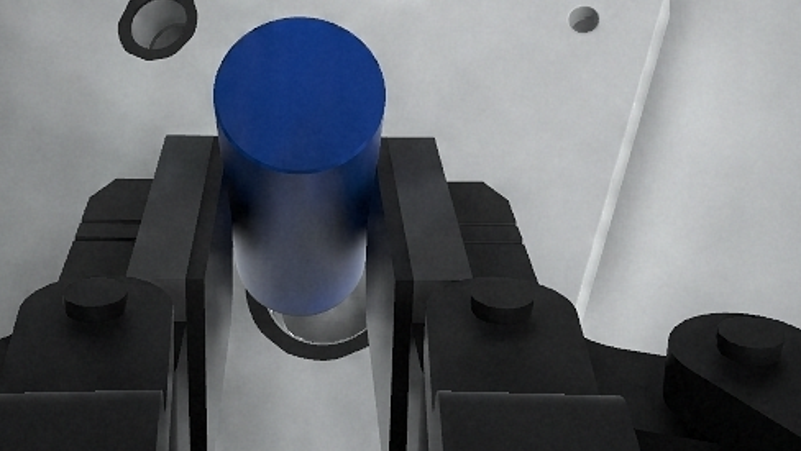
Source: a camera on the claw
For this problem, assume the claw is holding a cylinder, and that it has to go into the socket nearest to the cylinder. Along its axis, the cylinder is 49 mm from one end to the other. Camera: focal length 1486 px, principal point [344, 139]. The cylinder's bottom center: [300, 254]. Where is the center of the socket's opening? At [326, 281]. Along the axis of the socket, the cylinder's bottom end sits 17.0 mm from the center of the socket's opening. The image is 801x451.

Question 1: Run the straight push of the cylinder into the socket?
No. Swing the cylinder's top 13 degrees left, pivoting on its bottom. Move the cylinder 0.5 mm left and 1.9 mm up in the image. Then guide it straight in.
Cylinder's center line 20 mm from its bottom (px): [300, 199]
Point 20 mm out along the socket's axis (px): [291, 232]
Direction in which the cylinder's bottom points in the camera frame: [-0.03, 0.38, 0.93]
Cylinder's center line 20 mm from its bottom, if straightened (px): [258, 197]
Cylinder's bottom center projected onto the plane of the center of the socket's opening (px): [330, 295]
